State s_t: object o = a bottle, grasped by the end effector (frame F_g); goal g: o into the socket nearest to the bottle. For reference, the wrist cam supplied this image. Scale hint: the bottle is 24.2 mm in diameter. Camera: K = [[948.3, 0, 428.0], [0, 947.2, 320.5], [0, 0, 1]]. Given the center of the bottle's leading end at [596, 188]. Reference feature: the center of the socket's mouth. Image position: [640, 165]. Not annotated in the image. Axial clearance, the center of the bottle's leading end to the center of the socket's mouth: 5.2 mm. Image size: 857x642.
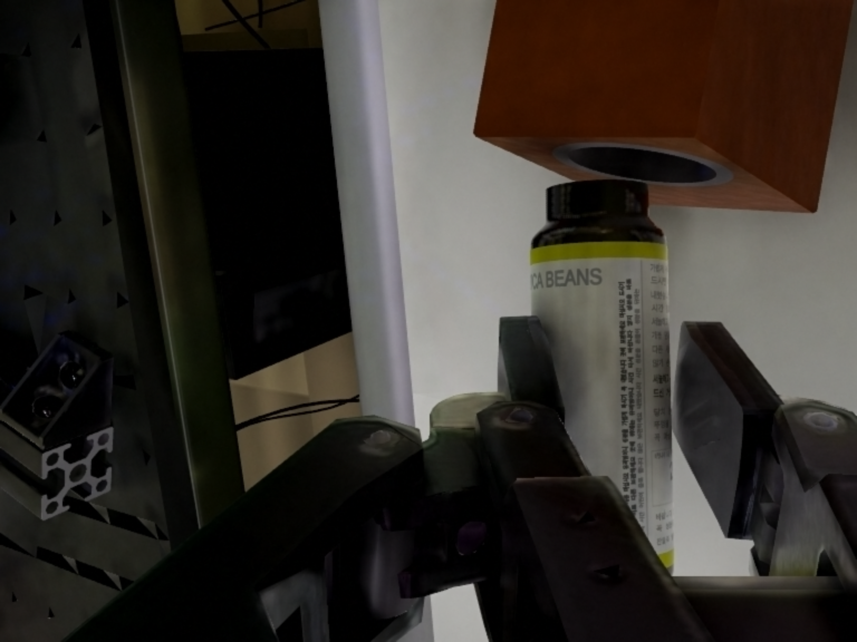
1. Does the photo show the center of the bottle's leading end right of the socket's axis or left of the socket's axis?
Left
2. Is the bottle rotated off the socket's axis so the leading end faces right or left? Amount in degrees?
Left, 11 degrees
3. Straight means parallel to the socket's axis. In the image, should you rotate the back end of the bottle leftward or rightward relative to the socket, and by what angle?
Leftward, 11°
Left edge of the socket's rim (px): [567, 155]
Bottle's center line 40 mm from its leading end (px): [601, 411]
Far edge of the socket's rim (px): [637, 179]
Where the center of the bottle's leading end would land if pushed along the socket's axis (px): [601, 160]
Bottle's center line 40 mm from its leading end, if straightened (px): [557, 408]
